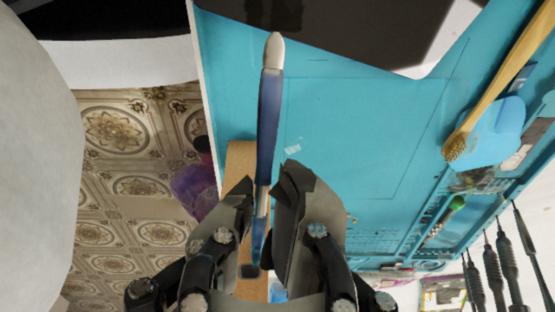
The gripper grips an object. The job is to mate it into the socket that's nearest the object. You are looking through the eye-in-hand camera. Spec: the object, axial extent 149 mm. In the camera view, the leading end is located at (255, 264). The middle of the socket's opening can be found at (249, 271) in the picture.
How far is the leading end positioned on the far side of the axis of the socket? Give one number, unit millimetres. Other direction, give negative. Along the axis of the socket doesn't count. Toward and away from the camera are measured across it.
1.1
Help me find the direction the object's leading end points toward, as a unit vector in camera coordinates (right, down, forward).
[-0.09, 0.75, 0.65]
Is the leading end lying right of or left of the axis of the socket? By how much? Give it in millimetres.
Right, 3.9 mm
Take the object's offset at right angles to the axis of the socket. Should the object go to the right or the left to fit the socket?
It should go to the left.
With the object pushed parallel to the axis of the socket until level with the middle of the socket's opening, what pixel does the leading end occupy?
(255, 269)
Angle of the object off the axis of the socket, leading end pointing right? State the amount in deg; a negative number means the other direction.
-4
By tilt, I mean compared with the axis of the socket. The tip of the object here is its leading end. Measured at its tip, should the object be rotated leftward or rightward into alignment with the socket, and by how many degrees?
Rightward, 4°
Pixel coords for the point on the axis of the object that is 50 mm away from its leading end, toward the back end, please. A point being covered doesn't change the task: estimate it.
(259, 212)
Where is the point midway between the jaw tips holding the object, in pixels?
(261, 189)
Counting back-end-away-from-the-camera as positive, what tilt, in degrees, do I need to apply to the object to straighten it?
-7 degrees
